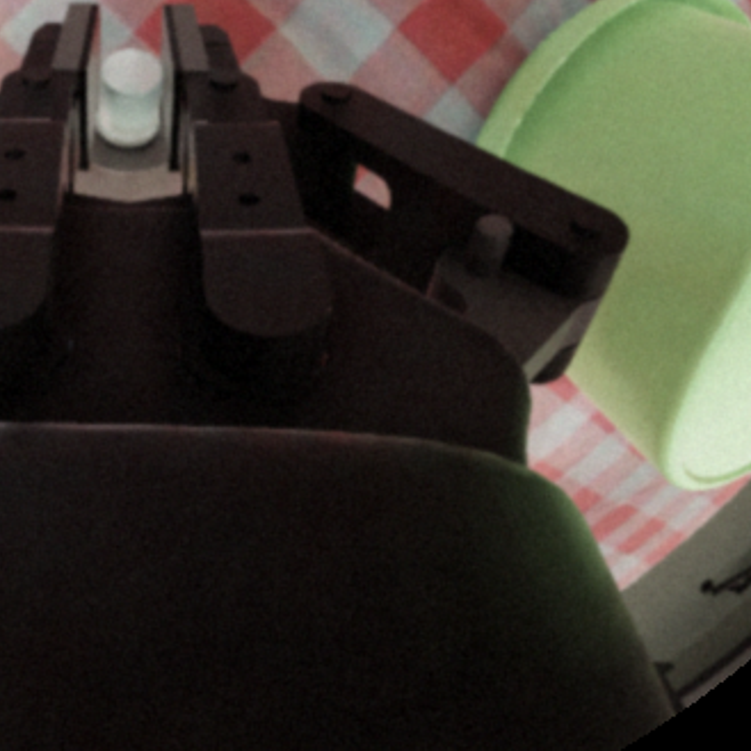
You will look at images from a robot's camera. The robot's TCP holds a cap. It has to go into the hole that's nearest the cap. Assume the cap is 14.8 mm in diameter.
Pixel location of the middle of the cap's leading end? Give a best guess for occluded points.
(127, 122)
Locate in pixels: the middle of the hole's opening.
(128, 127)
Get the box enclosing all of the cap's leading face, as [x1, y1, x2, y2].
[96, 98, 159, 147]
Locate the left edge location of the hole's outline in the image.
(95, 125)
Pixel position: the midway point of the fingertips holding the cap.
(130, 55)
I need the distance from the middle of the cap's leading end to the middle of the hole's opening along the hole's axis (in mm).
1.0 mm
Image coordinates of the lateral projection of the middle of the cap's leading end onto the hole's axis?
(129, 124)
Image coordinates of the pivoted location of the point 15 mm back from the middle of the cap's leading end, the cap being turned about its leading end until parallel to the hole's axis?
(129, 76)
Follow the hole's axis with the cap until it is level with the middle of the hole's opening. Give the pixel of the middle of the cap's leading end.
(127, 125)
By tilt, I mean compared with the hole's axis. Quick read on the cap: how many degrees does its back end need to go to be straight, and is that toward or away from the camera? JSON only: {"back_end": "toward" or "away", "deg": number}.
{"back_end": "away", "deg": 7}
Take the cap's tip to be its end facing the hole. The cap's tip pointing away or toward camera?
away
